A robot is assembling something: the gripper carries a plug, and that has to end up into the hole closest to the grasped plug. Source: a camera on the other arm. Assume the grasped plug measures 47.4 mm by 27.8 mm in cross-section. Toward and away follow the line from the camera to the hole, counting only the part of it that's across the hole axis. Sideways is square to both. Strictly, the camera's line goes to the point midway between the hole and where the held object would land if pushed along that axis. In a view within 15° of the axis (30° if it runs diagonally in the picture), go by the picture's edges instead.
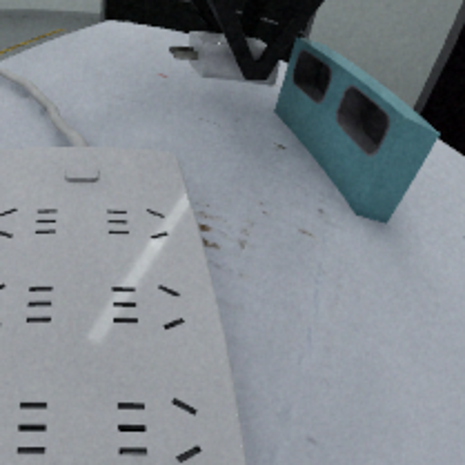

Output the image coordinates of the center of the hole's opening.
(310, 75)
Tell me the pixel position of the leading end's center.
(267, 62)
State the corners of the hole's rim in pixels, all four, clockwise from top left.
(301, 48), (332, 70), (319, 105), (291, 80)
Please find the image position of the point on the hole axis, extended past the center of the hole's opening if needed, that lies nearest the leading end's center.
(270, 64)
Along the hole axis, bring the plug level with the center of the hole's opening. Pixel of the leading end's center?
(307, 73)
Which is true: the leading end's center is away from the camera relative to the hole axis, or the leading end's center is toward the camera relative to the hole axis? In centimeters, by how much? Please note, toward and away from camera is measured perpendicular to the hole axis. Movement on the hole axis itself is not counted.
Hard to tell from this view: probably between 0.30 cm away and 1.70 cm away. I'd look again from closer, or from another side.
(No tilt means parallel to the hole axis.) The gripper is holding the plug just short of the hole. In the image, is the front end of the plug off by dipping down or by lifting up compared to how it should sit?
up
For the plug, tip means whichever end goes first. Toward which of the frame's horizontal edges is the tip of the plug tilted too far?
Toward the top edge
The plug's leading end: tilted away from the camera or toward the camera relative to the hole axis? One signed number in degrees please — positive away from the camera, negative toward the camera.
-2.7
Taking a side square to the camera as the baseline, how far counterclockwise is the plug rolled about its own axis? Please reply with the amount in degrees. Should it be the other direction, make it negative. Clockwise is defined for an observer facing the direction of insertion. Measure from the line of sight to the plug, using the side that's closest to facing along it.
-14.3
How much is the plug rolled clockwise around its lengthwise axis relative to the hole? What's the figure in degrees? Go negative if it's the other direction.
-0.6
